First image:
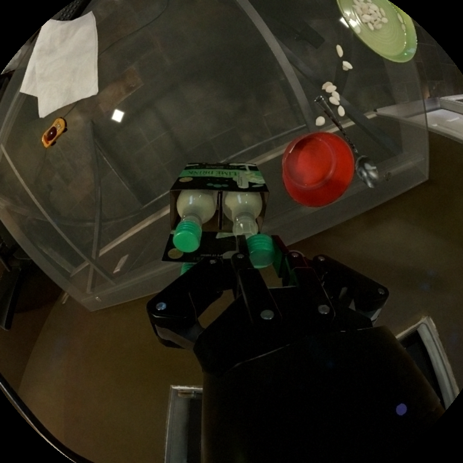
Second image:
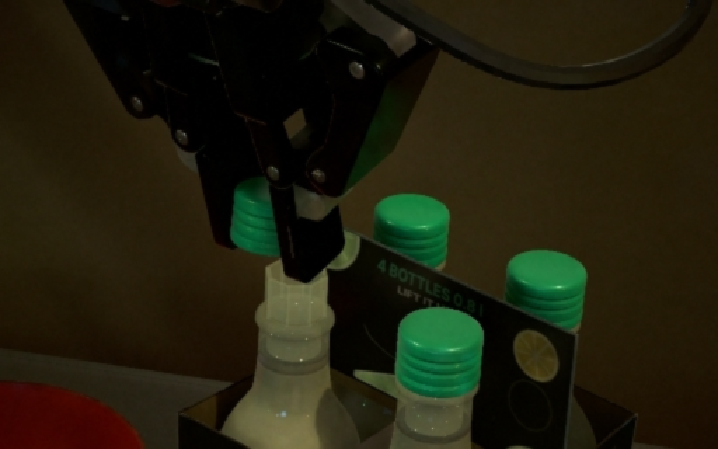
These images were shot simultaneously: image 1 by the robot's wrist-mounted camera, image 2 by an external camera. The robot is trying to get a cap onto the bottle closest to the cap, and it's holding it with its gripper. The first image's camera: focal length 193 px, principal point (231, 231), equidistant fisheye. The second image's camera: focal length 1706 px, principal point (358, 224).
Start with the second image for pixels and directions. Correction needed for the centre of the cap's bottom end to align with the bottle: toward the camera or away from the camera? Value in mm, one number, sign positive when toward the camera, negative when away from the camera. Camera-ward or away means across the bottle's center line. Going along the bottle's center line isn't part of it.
4.2

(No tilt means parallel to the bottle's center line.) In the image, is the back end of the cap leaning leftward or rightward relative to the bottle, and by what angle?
Rightward, 4°

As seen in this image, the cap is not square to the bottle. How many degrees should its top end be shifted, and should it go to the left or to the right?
4 degrees, to the left

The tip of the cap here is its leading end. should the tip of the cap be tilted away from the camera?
yes

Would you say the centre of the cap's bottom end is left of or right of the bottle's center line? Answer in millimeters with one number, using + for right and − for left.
-8.6
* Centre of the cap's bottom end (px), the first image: (258, 244)
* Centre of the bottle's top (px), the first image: (246, 240)
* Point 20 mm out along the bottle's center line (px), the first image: (248, 255)
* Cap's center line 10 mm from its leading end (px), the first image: (259, 252)
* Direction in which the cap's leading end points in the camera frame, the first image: [-0.02, -0.67, 0.74]
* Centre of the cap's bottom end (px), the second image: (270, 241)
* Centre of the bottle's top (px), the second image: (296, 272)
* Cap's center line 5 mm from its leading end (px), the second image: (272, 226)
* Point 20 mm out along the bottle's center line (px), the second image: (299, 215)
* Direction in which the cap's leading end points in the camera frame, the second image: [-0.11, 0.92, 0.38]
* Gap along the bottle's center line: 8.5 mm
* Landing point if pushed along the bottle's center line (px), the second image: (269, 264)
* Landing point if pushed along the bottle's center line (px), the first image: (257, 238)
